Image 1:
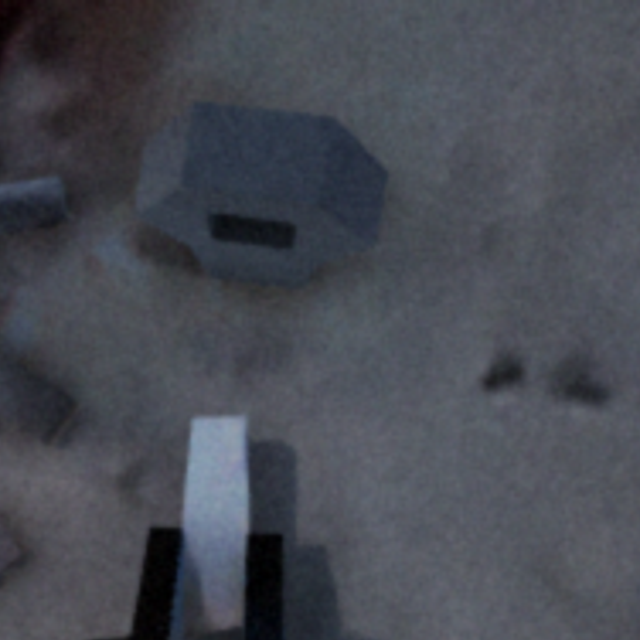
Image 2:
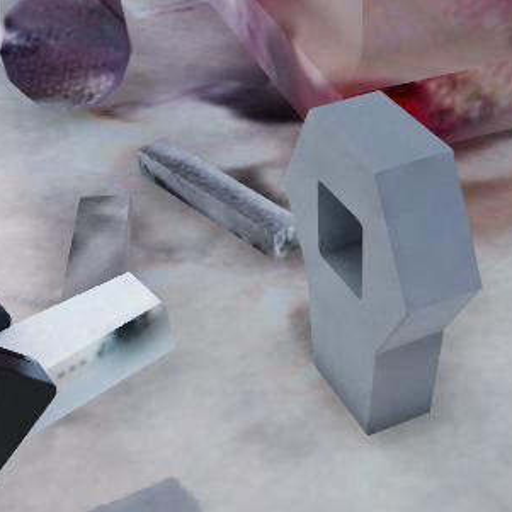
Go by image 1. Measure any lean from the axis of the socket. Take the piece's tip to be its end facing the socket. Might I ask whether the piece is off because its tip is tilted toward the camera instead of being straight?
Yes
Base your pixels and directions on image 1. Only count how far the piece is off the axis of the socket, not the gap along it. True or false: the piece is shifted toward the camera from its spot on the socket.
False
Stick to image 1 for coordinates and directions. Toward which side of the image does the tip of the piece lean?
Left
